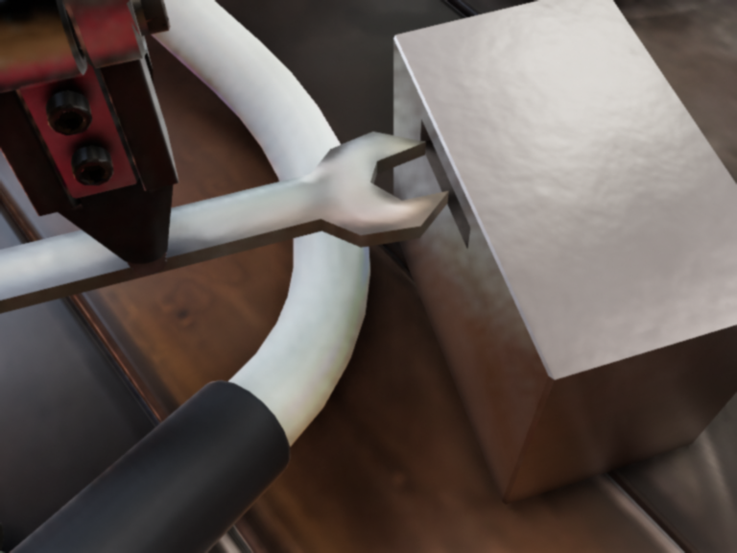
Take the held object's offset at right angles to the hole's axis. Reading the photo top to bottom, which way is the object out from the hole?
Toward the top

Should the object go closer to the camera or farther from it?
Farther

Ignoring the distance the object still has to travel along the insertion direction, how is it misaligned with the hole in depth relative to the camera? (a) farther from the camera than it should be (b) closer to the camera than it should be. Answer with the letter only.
b

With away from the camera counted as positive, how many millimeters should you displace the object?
3.4 mm
